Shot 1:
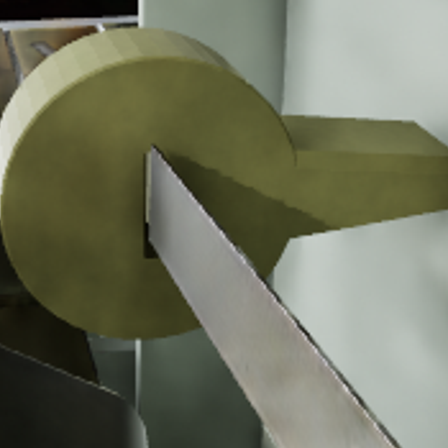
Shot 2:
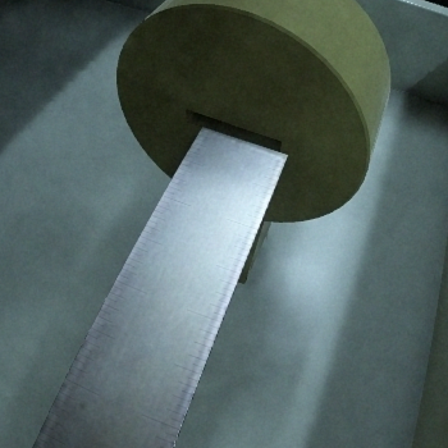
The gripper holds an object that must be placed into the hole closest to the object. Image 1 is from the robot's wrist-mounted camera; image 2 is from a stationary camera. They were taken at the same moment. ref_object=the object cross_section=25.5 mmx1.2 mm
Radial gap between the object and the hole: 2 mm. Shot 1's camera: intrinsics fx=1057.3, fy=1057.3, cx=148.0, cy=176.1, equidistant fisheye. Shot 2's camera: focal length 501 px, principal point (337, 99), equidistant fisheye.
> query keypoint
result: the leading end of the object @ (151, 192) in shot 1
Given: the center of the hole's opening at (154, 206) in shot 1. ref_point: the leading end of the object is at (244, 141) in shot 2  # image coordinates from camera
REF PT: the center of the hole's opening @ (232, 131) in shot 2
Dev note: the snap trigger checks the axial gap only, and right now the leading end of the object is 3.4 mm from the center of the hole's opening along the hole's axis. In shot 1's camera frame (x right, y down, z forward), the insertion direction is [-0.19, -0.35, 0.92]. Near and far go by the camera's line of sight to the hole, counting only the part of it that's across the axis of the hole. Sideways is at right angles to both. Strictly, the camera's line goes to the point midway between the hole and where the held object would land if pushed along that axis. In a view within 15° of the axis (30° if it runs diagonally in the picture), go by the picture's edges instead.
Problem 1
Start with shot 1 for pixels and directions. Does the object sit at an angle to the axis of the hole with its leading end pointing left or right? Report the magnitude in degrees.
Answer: Left, 3°
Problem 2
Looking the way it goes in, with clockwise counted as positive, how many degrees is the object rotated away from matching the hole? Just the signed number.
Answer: +2
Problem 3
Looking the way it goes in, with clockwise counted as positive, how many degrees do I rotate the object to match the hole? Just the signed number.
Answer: -2
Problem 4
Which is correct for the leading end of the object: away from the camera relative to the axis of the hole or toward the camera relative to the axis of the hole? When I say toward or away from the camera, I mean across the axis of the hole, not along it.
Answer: Toward
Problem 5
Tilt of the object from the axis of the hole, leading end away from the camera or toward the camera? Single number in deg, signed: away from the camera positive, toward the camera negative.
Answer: 1
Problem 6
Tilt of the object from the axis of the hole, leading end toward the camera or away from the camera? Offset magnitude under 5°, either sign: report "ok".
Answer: ok
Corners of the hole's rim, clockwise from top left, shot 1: (144, 152), (164, 151), (163, 257), (144, 258)
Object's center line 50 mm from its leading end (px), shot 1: (207, 271)
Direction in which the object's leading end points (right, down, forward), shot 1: [-0.23, -0.32, 0.92]
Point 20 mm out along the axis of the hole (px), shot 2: (201, 180)
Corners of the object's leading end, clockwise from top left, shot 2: (202, 126), (288, 154), (288, 157), (202, 129)
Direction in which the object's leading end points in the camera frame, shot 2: [0.22, -0.63, 0.74]
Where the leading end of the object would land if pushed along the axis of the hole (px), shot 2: (249, 133)
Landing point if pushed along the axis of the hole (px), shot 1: (149, 187)
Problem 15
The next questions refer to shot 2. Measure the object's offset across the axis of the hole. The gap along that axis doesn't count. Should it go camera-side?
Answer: No.
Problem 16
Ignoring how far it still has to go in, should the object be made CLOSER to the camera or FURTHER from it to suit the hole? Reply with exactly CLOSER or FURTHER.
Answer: FURTHER
